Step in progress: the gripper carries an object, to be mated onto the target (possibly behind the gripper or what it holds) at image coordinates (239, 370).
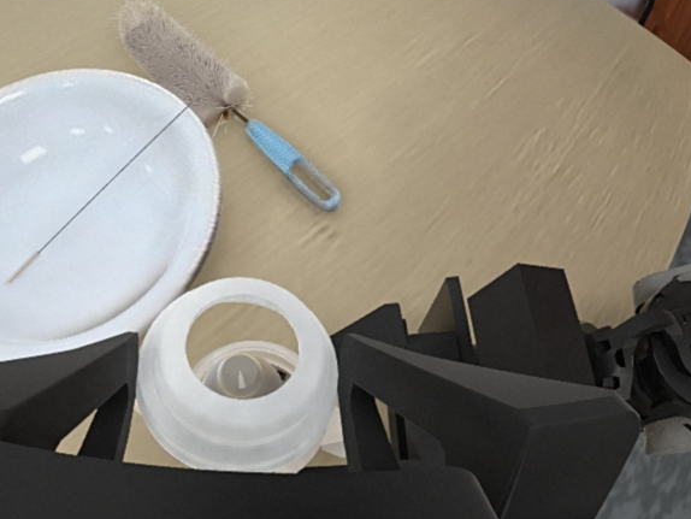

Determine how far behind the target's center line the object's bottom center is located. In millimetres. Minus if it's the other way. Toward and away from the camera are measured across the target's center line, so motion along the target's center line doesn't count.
-3.5

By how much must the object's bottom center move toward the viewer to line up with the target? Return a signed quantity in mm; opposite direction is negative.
-3.5

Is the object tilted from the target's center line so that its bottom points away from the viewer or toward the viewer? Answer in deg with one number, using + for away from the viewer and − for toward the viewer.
-3.6

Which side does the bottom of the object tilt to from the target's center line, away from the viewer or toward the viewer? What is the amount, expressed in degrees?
3.6° toward

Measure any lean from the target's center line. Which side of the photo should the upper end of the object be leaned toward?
The left.

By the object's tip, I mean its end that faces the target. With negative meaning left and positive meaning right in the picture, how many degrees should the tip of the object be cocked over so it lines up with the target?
6.4°
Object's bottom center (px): (236, 380)
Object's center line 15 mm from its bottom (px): (240, 359)
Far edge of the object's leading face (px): (224, 293)
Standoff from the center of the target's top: 3.7 mm
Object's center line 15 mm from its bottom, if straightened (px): (234, 363)
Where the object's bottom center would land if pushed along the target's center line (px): (237, 383)
